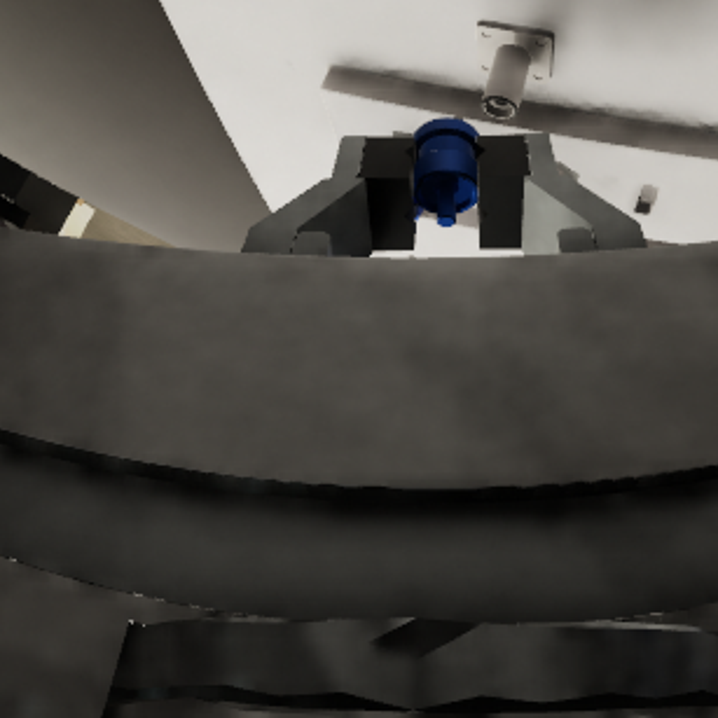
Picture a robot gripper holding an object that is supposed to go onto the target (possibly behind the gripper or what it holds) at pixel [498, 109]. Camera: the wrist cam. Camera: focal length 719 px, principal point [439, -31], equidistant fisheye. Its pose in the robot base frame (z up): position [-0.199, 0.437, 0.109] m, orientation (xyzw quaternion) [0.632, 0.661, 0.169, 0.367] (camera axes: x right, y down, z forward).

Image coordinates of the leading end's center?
[446, 141]

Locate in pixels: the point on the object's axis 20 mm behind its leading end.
[446, 214]

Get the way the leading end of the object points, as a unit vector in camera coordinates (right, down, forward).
[0.01, -0.51, 0.86]

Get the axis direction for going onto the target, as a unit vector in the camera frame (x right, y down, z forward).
[0.27, -0.69, 0.67]

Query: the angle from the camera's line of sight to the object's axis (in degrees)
44 degrees

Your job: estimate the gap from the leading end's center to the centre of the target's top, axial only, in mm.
10.6 mm

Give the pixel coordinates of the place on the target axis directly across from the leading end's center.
[487, 150]

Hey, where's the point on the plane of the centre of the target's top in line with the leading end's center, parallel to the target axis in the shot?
[459, 101]

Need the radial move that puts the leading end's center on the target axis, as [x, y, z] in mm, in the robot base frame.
[0.4, 8.8, 0.0]

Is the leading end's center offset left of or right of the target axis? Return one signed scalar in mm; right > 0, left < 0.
-8.7

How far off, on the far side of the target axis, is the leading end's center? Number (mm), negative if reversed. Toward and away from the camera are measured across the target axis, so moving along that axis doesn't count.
1.3

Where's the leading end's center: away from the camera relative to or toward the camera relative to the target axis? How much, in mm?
away, 1.3 mm

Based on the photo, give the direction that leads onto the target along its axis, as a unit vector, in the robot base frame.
[0.00, 0.00, -1.00]

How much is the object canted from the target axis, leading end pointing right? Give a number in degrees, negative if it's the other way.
-13

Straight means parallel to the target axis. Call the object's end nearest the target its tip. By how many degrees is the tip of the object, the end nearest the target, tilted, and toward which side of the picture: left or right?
13° to the left

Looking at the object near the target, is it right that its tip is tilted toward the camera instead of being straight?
No

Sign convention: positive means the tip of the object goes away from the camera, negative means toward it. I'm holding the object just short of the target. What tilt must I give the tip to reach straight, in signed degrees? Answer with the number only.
-17

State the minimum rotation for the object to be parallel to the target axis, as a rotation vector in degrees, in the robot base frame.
[16, 14, 0]
